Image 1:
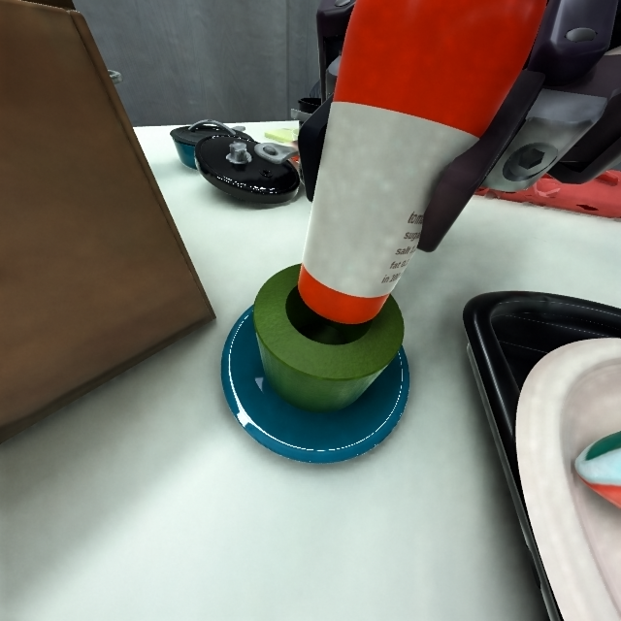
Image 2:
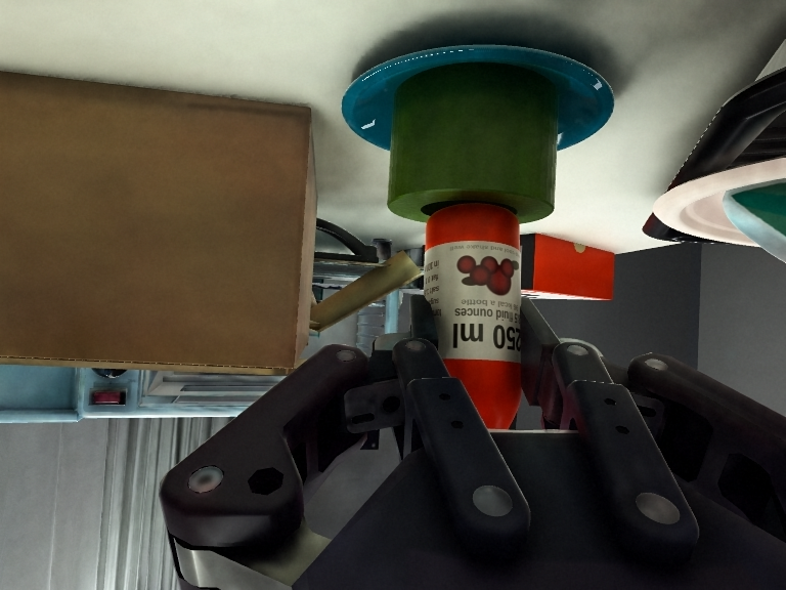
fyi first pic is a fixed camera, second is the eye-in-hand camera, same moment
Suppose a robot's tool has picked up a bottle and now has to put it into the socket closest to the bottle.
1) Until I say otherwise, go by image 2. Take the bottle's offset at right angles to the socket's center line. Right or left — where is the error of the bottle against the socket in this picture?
Right
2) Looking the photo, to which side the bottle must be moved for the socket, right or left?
Left
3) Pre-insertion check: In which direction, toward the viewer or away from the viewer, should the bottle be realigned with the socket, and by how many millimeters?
Away from the viewer, 3.5 mm
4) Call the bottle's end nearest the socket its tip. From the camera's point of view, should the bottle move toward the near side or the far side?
Toward the far side.
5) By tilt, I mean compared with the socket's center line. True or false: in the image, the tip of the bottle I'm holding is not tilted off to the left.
False
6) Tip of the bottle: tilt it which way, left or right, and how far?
2° to the right
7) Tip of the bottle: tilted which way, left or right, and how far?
2° to the left
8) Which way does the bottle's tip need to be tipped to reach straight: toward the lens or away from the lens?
Toward the lens, by 10°.
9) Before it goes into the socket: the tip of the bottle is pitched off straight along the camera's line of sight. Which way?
Away from the lens
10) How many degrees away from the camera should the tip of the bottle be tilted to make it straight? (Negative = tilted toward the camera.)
-10°
